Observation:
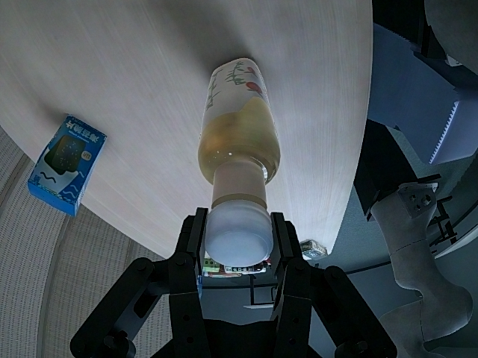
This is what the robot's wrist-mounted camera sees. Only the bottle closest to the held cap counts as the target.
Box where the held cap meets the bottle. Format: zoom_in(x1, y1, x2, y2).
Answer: zoom_in(180, 180, 280, 280)
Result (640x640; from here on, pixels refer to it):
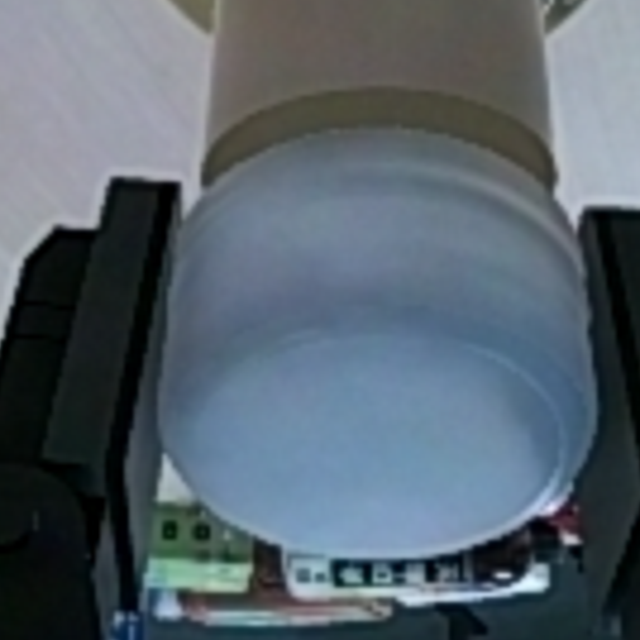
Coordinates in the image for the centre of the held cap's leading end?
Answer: [376, 286]
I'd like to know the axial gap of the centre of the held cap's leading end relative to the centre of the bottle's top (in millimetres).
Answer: 8.1 mm
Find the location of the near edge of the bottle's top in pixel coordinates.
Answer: [378, 86]
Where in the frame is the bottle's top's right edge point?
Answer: [557, 186]
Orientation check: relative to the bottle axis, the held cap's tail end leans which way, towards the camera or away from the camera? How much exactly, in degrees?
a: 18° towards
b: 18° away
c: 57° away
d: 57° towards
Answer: a
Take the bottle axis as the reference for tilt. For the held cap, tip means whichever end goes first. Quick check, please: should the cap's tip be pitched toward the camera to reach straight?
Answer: Yes
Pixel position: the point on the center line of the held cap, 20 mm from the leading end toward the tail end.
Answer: [377, 445]
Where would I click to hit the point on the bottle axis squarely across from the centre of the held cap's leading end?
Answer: [379, 260]
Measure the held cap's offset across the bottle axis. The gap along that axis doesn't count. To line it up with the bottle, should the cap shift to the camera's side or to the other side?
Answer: the camera's side
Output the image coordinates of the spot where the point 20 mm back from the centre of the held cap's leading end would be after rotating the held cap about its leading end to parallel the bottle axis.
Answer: [377, 477]
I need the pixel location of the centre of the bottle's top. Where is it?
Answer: [378, 187]
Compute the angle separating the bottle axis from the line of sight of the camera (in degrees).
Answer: 60°
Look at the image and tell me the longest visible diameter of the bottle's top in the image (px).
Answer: 357 px
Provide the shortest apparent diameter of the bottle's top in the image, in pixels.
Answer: 180 px
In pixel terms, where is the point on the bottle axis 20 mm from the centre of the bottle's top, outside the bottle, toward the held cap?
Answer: [379, 375]
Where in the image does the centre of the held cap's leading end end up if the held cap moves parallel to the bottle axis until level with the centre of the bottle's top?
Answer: [376, 215]
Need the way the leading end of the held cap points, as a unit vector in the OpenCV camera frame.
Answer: [0.00, -0.55, 0.83]
